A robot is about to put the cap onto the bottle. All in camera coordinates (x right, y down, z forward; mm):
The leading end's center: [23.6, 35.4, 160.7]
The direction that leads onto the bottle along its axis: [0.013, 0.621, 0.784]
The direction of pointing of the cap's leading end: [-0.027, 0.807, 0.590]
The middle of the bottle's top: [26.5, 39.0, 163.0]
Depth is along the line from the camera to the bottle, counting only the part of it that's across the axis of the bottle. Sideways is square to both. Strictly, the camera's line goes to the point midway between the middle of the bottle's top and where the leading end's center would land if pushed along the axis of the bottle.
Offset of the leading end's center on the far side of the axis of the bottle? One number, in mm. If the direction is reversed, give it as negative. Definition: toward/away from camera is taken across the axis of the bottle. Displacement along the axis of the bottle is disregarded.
0.4
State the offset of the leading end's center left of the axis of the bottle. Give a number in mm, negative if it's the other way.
3.1
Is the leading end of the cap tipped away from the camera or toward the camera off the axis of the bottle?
Toward
